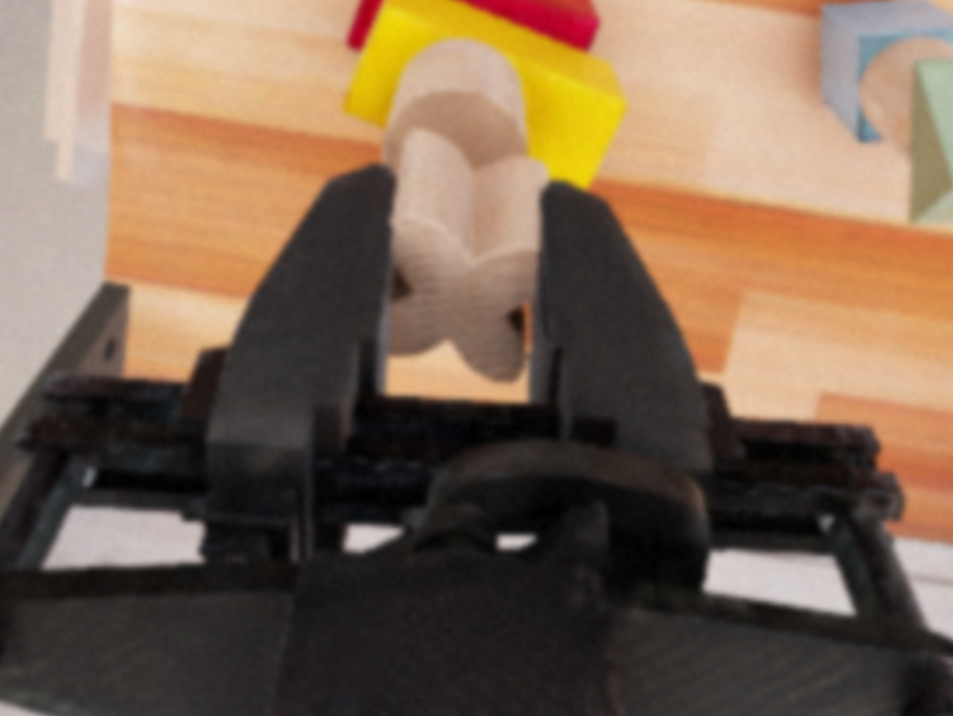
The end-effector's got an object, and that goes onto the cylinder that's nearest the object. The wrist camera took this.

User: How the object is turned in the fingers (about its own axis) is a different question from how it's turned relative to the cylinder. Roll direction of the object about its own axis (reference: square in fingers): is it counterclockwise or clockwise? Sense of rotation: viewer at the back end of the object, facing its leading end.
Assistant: clockwise
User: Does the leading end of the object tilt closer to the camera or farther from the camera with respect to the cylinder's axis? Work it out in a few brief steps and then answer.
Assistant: If it were straight, the object would be seen about 29° from end-on
It's seen about 34° from end-on
Its back end leans 34 - 29 = 5° farther from the camera, so its leading end points closer to the camera
So: closer
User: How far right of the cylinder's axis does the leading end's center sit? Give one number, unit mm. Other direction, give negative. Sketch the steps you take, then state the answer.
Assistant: Leading end at (463, 206), cylinder at (455, 156)
Gap along the axis ≈ 19.8 mm
Pushed straight on, it lands at (466, 154)
Its miss has a component of 10.8 px right
Scale that way ≈ 5.1 px/mm
Offset = 10.8 / 5.1 = 2.1 mm
So: 2.1
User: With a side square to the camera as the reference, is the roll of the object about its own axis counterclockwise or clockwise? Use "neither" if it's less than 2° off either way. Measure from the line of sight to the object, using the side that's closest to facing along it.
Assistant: clockwise
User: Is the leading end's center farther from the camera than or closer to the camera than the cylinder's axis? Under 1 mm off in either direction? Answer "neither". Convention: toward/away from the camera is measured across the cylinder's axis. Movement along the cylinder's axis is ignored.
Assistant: neither
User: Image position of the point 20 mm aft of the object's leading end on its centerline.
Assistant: (459, 282)
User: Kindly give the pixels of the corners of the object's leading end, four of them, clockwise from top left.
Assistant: (408, 126), (552, 158), (515, 281), (377, 251)
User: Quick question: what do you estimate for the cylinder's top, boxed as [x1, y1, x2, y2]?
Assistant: [382, 87, 527, 222]
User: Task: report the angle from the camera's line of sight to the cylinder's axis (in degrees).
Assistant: 26°
